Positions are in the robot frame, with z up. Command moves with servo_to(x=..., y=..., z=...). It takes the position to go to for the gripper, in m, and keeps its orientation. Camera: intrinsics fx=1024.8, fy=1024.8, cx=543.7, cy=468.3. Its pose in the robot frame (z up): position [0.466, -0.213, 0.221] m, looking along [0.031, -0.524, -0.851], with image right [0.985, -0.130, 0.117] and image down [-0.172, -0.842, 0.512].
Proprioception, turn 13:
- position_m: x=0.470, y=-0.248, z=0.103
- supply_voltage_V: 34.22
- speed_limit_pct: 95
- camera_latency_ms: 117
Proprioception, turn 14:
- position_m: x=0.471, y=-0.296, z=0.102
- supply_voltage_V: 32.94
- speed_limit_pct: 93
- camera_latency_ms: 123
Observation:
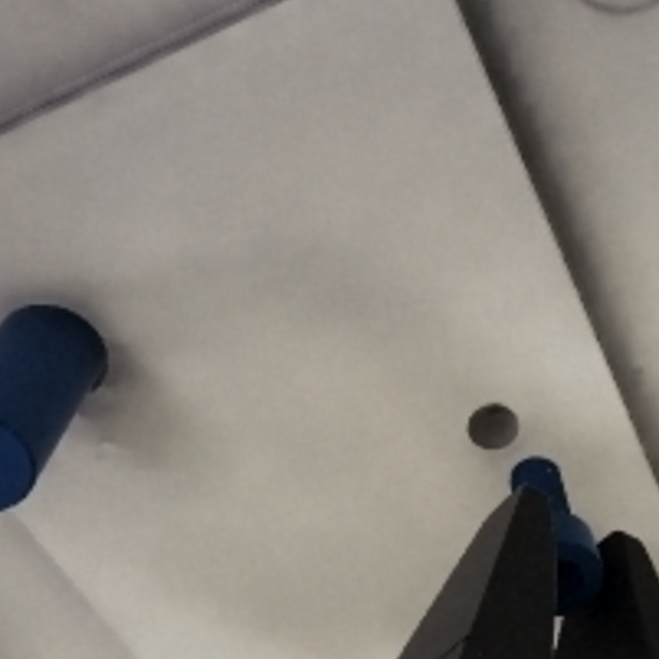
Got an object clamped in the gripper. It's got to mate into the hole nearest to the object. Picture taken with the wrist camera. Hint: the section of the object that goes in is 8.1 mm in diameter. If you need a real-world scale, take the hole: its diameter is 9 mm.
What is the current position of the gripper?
x=0.471, y=-0.296, z=0.102
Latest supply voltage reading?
32.94 V
